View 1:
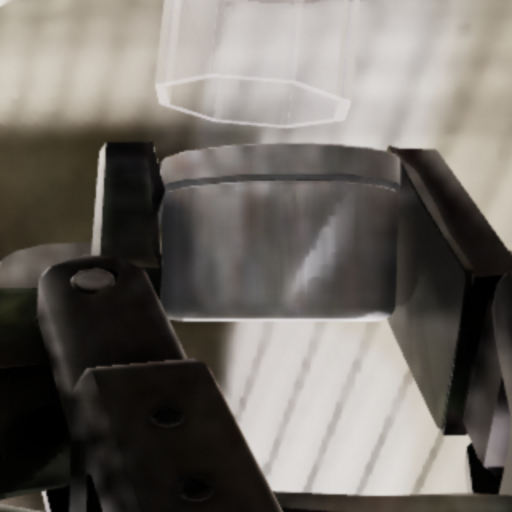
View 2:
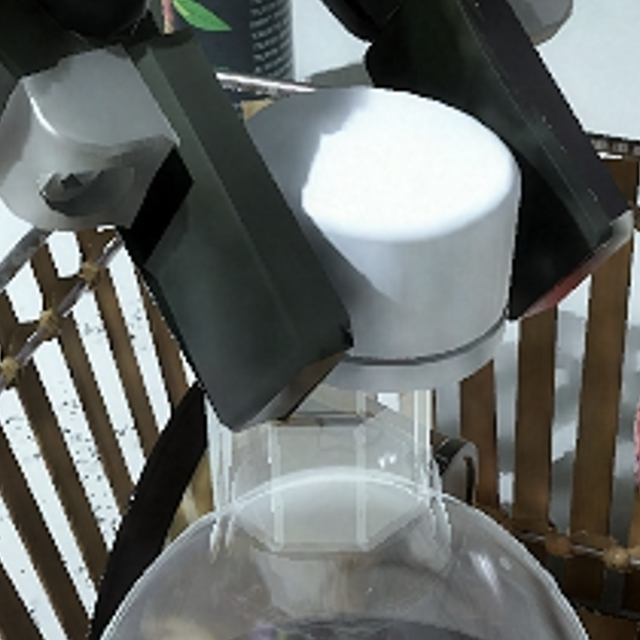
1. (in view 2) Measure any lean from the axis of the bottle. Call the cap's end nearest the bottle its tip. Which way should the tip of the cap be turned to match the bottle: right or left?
Right

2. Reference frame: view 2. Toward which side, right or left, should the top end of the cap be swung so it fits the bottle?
left

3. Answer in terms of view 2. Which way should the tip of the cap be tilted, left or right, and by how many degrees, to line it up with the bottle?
Right, 7 degrees

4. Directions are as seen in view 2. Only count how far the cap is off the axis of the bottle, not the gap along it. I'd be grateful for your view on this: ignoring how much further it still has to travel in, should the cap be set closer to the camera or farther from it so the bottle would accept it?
closer

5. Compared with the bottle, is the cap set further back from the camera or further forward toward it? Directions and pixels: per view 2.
Further back

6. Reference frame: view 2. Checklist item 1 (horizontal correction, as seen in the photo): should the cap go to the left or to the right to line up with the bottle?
Left

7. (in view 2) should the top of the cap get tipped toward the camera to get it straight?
yes

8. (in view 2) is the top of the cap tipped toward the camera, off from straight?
no
